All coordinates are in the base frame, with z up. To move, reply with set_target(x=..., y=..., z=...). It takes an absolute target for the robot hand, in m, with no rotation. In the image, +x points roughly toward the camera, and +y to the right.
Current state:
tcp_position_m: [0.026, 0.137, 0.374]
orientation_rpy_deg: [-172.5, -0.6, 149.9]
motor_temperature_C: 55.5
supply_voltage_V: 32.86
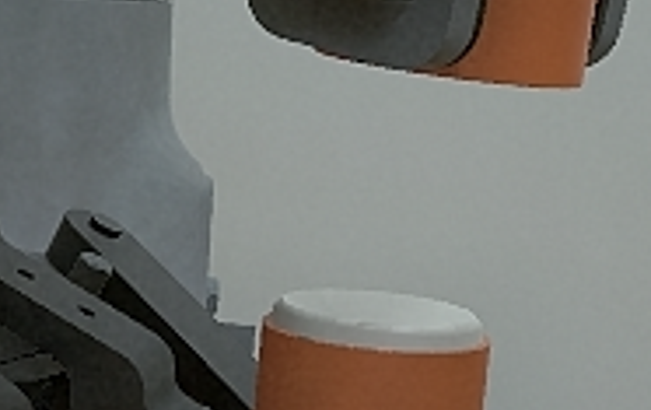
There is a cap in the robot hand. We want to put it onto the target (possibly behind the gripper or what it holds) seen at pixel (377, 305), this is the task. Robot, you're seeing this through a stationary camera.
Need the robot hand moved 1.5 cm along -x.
set_target(x=0.011, y=0.137, z=0.374)
